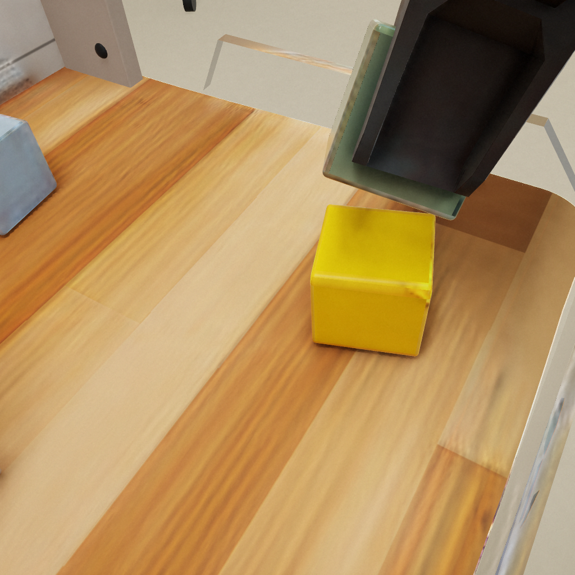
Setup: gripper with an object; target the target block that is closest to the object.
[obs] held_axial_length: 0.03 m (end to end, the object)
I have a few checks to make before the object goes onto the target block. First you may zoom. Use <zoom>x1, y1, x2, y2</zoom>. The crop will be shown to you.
<zoom>220, 90, 490, 360</zoom>
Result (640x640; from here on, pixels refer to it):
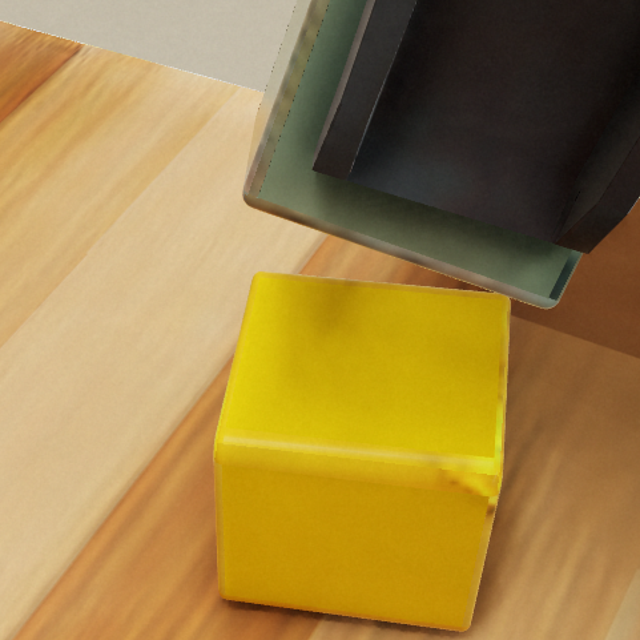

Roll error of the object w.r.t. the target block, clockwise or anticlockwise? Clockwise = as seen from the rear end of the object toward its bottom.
anticlockwise

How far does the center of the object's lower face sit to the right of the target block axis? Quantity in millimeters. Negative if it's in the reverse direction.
0.5

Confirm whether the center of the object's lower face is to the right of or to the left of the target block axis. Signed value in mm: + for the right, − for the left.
0.5

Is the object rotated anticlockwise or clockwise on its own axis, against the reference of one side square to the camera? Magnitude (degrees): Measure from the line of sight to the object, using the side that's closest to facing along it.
9° anticlockwise

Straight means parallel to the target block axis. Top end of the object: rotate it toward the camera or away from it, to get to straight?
Toward

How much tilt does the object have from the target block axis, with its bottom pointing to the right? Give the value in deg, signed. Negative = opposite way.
-17

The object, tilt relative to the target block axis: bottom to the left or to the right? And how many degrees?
17° left

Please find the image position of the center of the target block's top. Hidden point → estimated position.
[369, 361]

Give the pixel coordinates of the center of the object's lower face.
[388, 214]

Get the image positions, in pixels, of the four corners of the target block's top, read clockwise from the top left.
[252, 263], [514, 287], [505, 477], [210, 443]

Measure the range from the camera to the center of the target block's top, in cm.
14.6 cm

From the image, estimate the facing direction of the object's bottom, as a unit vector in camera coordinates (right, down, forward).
[-0.31, 0.83, 0.46]

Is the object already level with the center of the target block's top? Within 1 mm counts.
no

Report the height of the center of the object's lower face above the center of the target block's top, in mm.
19.9

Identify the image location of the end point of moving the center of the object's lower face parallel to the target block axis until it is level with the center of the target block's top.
[374, 360]
